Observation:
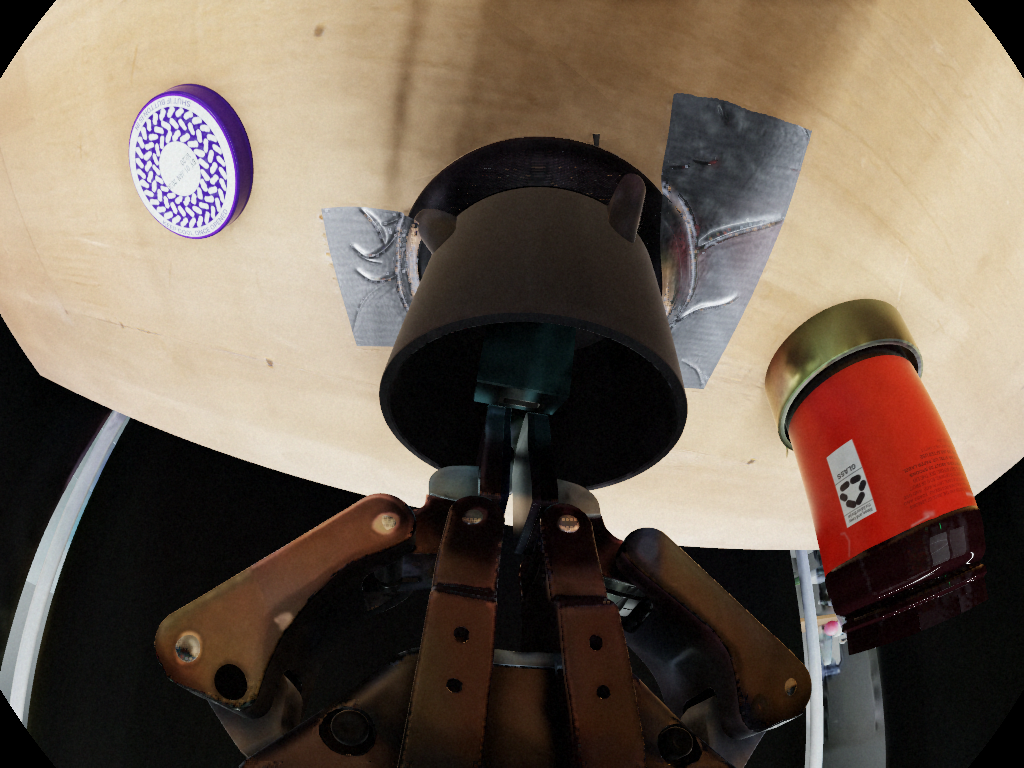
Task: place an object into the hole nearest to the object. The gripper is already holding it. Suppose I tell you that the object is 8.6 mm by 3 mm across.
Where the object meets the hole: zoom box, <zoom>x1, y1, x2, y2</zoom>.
<zoom>460, 360, 560, 460</zoom>
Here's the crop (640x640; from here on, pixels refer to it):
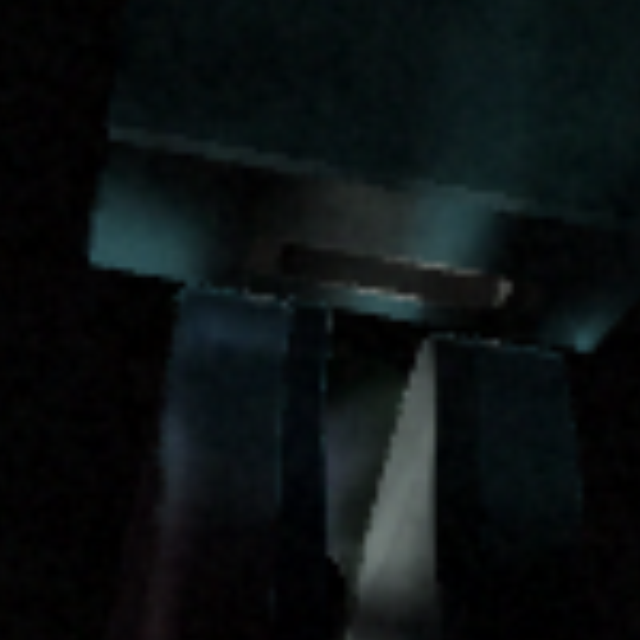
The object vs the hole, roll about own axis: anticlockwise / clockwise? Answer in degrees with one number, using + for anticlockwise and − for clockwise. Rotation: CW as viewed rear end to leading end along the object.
11
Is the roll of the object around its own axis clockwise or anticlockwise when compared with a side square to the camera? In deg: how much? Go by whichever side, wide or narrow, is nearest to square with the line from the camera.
6° anticlockwise
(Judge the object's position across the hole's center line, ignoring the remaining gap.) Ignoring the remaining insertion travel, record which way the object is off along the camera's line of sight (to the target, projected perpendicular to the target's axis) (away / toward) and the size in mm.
Away, 9 mm
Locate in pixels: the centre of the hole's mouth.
[392, 277]
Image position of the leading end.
[341, 342]
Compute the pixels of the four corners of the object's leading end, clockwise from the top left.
[270, 327], [408, 342], [410, 358], [275, 342]
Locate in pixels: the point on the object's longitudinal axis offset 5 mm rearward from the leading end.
[328, 435]
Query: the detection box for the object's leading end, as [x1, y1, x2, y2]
[270, 327, 410, 358]
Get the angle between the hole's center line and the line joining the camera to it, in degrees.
74
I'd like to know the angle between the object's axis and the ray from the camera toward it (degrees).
75
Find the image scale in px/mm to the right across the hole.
20.4
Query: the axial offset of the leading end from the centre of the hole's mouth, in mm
1
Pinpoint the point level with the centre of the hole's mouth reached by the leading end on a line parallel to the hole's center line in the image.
[345, 316]
